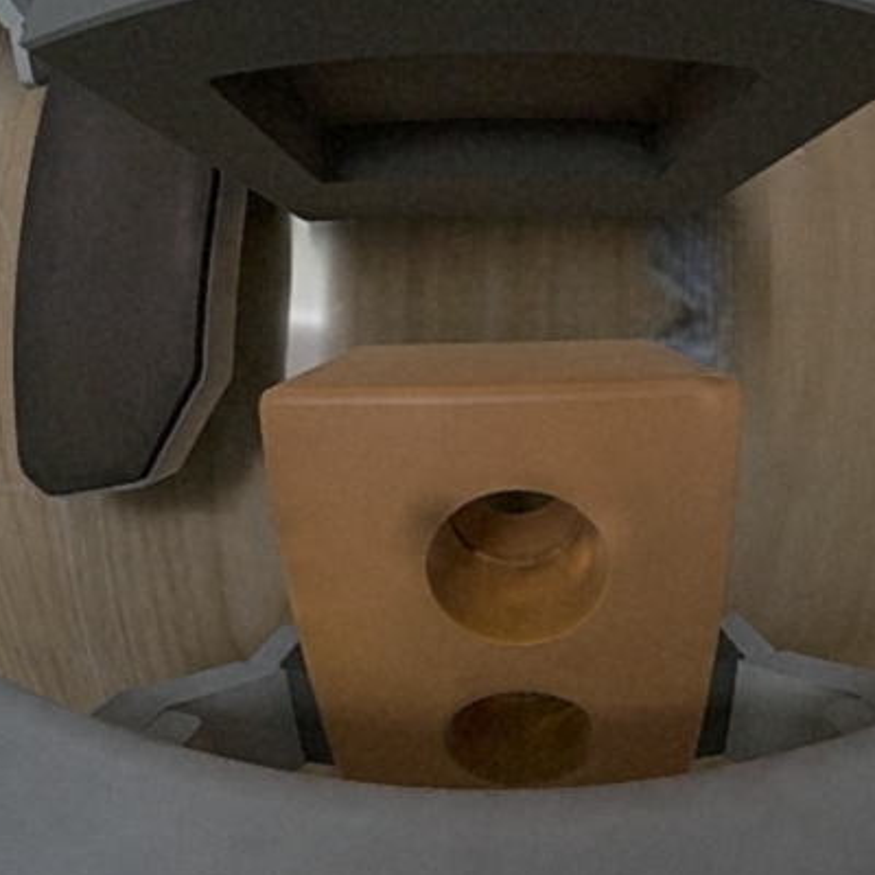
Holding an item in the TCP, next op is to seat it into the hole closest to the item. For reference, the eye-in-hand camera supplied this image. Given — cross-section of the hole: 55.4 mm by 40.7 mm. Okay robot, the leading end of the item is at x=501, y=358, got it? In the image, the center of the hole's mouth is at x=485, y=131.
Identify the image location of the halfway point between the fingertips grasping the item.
x=512, y=668
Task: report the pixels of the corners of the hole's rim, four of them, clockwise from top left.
x=201, y=78, x=766, y=70, x=657, y=179, x=321, y=183
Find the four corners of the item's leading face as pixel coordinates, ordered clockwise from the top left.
x=253, y=389, x=351, y=345, x=657, y=337, x=747, y=377
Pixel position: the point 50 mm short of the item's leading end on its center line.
x=512, y=661
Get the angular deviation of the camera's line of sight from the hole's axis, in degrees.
69°
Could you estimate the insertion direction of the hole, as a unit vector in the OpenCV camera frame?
[-0.01, -1.00, 0.02]
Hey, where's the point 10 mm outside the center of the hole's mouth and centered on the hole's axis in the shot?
x=484, y=208
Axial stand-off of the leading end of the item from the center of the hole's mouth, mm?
28 mm
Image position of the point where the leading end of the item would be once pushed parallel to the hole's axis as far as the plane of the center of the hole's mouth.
x=499, y=153
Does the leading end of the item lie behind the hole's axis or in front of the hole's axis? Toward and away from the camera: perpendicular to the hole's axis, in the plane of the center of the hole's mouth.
Behind
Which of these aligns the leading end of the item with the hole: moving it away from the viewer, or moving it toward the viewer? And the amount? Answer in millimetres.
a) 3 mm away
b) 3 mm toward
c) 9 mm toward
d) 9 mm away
c
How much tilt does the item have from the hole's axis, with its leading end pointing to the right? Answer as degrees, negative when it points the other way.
-1
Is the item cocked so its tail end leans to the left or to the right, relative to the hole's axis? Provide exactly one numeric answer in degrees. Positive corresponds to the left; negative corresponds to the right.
-1
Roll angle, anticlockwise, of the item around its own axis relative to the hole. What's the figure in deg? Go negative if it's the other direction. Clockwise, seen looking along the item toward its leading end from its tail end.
+1
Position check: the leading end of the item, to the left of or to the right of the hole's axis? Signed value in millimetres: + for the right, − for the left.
+2
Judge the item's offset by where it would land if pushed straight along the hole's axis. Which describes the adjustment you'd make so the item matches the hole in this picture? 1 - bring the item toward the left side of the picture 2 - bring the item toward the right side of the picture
1
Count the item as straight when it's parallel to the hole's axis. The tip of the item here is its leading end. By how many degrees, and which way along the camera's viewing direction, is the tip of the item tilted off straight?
6° toward the camera
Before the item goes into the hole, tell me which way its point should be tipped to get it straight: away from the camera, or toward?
Away
